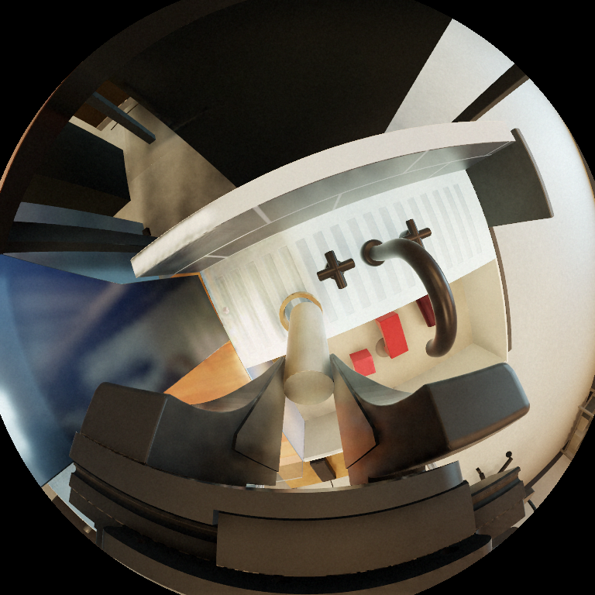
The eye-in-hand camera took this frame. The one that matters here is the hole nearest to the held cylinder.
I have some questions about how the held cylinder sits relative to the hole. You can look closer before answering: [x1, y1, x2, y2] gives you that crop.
[230, 250, 370, 390]
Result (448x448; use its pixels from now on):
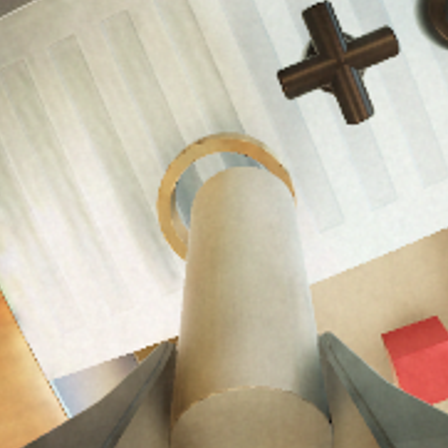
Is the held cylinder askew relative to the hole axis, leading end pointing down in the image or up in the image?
up
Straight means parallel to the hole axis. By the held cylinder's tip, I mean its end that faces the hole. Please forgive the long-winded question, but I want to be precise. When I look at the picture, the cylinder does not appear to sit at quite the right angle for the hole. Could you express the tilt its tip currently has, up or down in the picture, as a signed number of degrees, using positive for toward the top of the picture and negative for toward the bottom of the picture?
+15°
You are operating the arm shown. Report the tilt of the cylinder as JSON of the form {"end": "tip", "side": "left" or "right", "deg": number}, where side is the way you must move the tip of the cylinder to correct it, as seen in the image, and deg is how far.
{"end": "tip", "side": "right", "deg": 2}
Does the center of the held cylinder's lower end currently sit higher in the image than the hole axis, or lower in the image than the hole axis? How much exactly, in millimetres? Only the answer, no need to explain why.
0 mm
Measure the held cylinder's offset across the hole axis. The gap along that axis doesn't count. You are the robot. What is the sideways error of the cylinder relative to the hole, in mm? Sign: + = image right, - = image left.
+5 mm
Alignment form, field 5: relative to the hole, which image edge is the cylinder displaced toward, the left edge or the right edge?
Right edge
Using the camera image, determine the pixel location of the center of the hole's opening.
[226, 208]
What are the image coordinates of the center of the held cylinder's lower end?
[243, 213]
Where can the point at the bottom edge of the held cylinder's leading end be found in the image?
[242, 258]
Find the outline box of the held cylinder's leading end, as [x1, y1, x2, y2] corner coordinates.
[191, 165, 295, 257]
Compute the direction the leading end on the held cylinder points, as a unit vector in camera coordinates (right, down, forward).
[0.02, -0.39, 0.92]
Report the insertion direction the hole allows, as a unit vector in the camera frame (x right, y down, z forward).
[0.05, -0.14, 0.99]
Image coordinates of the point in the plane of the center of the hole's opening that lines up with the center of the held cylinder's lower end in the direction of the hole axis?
[243, 209]
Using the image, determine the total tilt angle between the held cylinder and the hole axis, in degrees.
15 degrees
